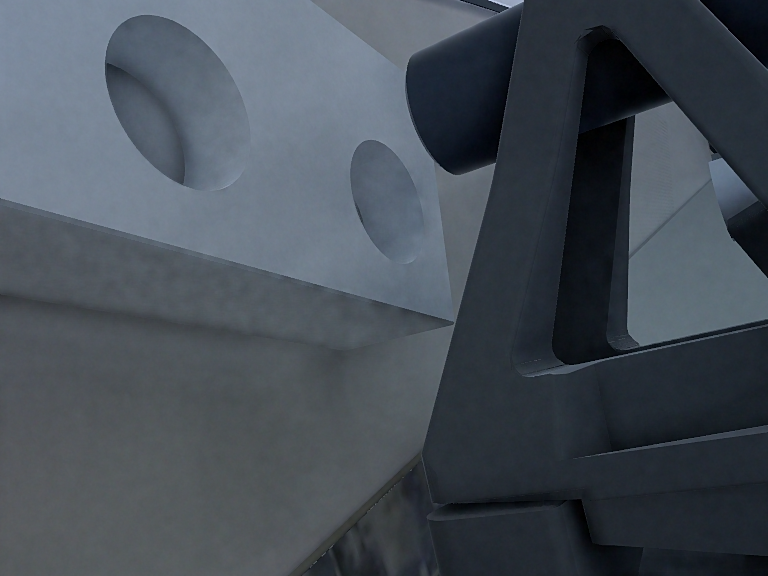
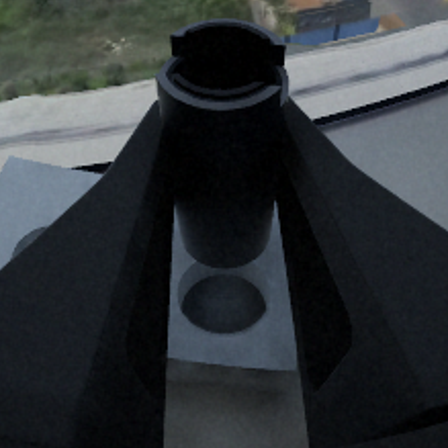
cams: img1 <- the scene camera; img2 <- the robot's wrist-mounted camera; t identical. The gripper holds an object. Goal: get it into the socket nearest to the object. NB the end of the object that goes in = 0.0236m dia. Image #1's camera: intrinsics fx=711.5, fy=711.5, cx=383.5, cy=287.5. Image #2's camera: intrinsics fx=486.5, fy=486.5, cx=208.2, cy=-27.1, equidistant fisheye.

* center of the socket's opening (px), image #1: [389, 201]
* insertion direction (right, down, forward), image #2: [0.02, 0.86, 0.50]

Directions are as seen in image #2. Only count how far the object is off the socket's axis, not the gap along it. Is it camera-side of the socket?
No.

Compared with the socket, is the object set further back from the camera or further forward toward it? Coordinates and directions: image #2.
Further back
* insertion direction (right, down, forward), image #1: [-0.82, 0.23, 0.53]
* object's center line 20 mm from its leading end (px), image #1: [538, 74]

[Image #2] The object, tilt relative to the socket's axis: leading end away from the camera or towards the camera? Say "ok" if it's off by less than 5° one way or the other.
ok

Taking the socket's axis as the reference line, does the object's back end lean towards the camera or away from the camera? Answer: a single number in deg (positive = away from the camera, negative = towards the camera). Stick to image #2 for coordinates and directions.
-1
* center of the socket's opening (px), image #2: [223, 292]
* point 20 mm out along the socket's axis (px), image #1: [482, 167]
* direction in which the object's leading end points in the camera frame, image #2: [0.03, 0.85, 0.52]

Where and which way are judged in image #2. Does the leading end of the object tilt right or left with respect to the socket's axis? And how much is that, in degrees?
1° right
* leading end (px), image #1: [437, 115]
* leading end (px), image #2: [225, 230]
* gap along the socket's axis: 13 mm
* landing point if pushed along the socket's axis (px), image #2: [225, 252]
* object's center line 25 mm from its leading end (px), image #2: [224, 177]
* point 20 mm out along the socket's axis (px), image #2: [223, 261]
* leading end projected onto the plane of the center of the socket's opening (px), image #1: [379, 139]

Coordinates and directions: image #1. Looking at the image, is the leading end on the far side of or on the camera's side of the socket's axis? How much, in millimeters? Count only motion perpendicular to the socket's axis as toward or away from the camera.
5 mm to the far side

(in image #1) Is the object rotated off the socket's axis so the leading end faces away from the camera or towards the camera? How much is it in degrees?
1° away
